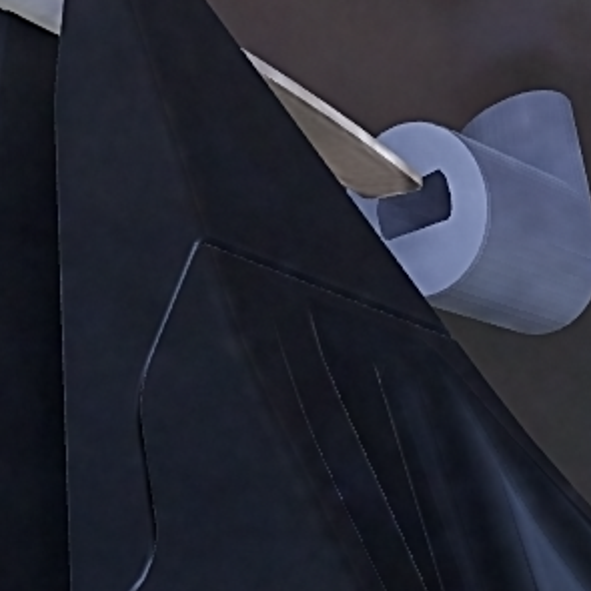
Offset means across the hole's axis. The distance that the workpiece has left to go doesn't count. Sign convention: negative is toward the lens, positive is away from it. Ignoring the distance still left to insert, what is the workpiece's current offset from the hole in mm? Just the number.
-5.8

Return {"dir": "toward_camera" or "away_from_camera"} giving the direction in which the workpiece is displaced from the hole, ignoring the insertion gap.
{"dir": "toward_camera"}

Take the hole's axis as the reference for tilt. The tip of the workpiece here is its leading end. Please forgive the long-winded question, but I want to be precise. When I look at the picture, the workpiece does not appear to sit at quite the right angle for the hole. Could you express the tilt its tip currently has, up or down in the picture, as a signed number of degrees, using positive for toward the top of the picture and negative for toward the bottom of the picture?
-7°

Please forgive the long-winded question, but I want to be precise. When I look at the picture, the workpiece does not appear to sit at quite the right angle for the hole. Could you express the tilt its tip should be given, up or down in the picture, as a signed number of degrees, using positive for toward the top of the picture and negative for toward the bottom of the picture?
+7°

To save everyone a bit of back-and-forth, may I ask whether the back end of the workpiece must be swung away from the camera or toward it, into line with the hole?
Toward

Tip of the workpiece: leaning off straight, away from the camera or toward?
Toward

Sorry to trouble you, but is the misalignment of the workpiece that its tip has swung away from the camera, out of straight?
No
